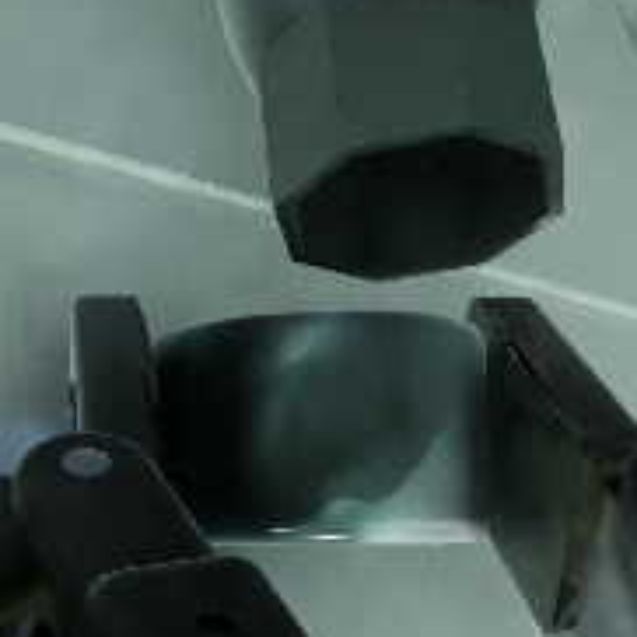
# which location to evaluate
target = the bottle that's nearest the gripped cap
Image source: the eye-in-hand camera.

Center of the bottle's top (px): [421, 211]
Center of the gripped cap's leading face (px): [314, 331]
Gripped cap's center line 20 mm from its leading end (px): [319, 513]
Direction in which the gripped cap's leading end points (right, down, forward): [-0.01, -0.99, 0.10]
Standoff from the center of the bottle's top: 9.1 mm
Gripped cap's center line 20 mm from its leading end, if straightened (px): [334, 502]
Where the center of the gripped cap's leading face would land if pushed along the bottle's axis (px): [305, 259]
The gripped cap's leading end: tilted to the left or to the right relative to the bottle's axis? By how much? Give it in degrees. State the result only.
Right, 6°
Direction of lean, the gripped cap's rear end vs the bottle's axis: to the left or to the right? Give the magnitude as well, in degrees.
Left, 6°
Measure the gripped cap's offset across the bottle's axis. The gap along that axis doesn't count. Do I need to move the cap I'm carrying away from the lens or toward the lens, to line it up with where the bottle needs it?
I need to move it toward the lens.
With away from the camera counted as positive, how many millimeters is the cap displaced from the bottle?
6.6 mm
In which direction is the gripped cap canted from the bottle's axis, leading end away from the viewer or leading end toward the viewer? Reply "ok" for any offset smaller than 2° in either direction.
Toward
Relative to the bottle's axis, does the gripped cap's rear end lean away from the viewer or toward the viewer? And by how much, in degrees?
Away, 18°
